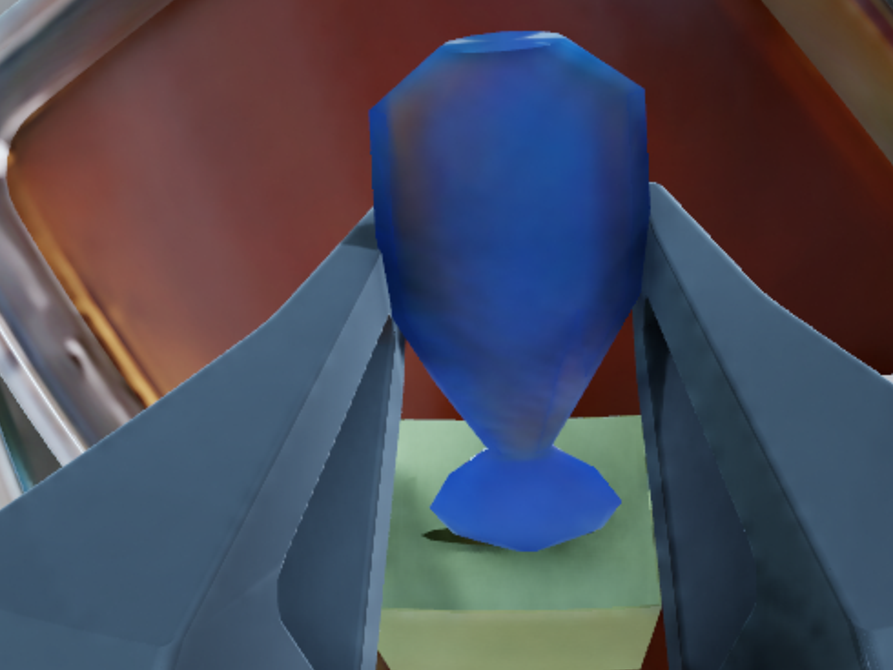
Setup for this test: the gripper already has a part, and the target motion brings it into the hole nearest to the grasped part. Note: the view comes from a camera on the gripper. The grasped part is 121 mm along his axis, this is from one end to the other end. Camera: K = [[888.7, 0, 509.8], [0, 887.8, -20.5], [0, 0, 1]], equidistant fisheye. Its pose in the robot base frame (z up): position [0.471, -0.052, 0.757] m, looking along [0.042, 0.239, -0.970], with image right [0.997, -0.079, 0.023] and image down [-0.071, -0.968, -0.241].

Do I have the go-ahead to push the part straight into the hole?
Not yet. Move the part 3.0 mm left and 3.2 mm away from the camera. Then guide it straight in.
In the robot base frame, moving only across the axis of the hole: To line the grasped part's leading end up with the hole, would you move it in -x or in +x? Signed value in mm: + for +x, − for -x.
-3.0
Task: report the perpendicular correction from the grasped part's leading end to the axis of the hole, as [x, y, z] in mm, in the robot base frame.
[-3.0, 2.3, -2.3]
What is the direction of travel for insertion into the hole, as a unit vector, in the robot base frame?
[0.00, -0.71, -0.71]
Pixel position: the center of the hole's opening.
(511, 533)
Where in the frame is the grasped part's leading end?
(528, 544)
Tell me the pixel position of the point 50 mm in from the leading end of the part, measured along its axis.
(522, 430)
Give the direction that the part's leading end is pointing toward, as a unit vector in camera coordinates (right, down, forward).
[0.03, 0.84, 0.54]
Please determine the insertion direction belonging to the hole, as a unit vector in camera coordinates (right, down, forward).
[0.04, 0.85, 0.52]
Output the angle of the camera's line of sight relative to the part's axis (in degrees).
21°
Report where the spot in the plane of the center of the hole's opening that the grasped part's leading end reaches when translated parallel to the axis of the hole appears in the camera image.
(528, 546)
